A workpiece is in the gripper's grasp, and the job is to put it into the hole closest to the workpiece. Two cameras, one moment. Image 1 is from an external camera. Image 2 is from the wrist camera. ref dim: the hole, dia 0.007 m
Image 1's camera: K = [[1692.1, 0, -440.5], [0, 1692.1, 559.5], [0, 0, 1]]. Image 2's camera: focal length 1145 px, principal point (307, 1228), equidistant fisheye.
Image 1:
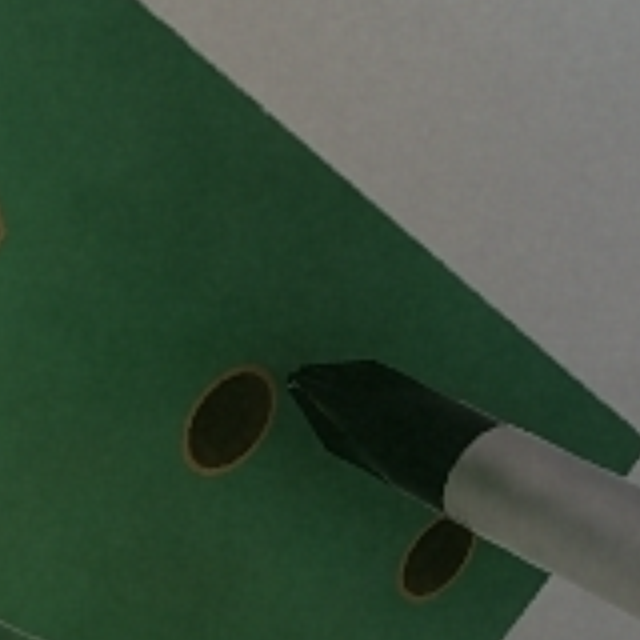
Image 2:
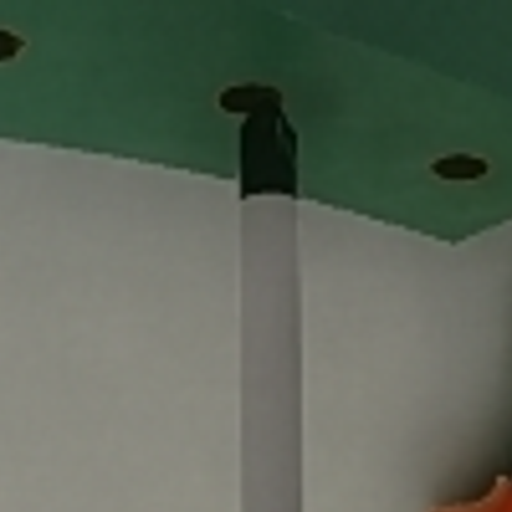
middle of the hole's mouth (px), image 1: (230, 421)
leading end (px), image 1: (297, 378)
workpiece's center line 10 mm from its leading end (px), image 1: (422, 442)
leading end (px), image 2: (267, 101)
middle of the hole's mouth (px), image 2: (250, 99)
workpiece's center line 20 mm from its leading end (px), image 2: (269, 248)
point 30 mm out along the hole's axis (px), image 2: (253, 318)
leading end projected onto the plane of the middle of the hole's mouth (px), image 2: (267, 81)
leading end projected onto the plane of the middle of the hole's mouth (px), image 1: (263, 362)

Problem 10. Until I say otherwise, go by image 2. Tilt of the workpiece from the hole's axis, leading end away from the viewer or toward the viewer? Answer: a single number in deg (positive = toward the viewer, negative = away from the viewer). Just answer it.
1

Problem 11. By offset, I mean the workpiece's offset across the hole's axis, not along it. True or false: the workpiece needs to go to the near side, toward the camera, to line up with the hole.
False

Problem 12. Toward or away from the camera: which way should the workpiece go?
Away from the camera

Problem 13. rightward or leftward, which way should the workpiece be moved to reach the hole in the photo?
leftward
